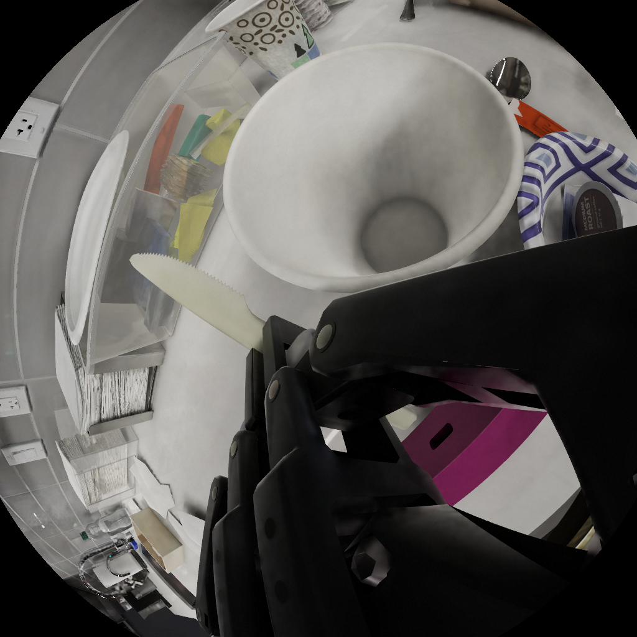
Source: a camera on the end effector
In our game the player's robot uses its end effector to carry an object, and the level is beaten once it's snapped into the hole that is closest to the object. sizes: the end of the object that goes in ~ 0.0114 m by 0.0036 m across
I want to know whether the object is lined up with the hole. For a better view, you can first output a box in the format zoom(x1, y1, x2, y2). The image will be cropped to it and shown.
zoom(380, 370, 480, 470)
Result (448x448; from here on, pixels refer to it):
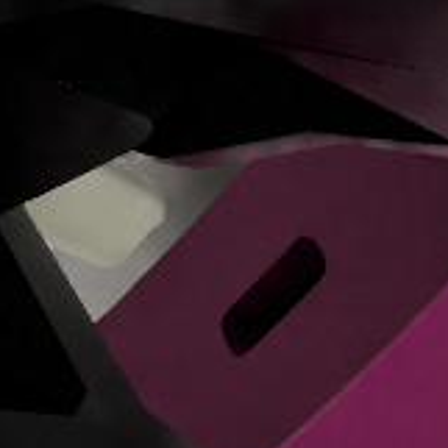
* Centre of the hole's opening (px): [272, 296]
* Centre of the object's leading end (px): [141, 233]
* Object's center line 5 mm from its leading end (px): [106, 215]
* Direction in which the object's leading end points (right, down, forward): [0.85, 0.52, 0.09]
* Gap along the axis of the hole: 17 mm
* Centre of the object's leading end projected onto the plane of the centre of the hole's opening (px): [249, 286]
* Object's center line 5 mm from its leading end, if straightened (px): [106, 216]

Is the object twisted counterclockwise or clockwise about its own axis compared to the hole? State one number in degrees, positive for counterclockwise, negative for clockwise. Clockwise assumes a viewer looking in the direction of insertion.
-1

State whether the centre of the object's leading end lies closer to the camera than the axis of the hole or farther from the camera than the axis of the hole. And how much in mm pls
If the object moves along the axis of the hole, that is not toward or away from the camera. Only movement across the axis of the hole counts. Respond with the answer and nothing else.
4 mm farther

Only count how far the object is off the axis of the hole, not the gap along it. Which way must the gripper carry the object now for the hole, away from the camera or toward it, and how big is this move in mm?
Toward the camera, 4 mm.
